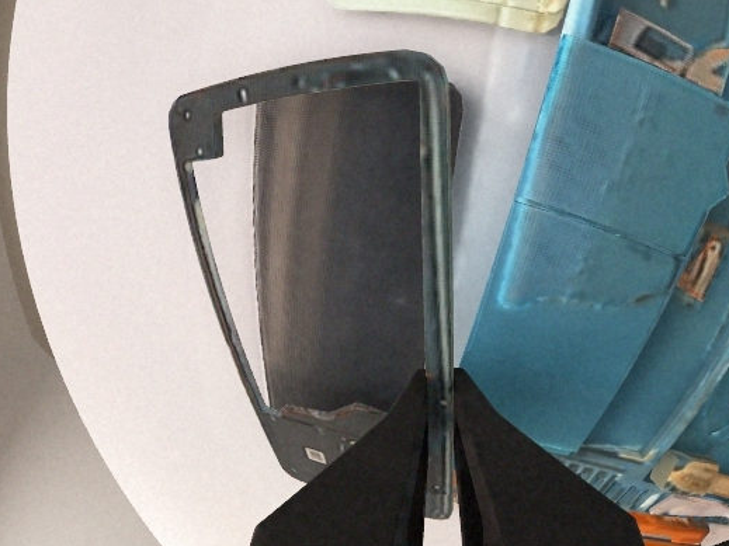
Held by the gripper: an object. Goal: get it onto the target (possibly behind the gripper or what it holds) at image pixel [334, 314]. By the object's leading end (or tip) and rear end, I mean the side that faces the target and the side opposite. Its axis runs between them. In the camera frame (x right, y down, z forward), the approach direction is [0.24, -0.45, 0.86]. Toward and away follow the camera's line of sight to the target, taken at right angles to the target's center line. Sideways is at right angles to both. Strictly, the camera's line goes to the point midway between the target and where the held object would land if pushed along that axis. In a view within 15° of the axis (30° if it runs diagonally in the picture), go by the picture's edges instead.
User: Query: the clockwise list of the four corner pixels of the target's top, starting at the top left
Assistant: (255, 70), (477, 82), (406, 482), (273, 433)
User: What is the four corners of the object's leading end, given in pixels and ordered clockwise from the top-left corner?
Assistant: (173, 100), (449, 42), (453, 518), (288, 469)
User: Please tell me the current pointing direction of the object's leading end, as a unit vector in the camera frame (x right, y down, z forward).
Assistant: [0.28, -0.51, 0.81]
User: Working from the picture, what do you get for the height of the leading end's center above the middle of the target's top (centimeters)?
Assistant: 1.78
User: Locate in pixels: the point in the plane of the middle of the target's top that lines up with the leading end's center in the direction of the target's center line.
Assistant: (347, 326)
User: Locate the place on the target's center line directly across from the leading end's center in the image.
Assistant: (309, 340)
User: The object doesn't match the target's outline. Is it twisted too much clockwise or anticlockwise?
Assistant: anticlockwise
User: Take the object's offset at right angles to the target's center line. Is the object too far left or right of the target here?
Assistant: right
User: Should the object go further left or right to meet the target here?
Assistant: left
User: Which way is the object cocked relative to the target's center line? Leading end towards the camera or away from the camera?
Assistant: Towards
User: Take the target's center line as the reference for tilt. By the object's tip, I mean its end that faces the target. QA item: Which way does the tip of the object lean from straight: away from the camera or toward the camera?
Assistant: The tip leans 5° toward the camera.
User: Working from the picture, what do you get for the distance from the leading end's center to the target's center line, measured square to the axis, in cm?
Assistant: 0.62
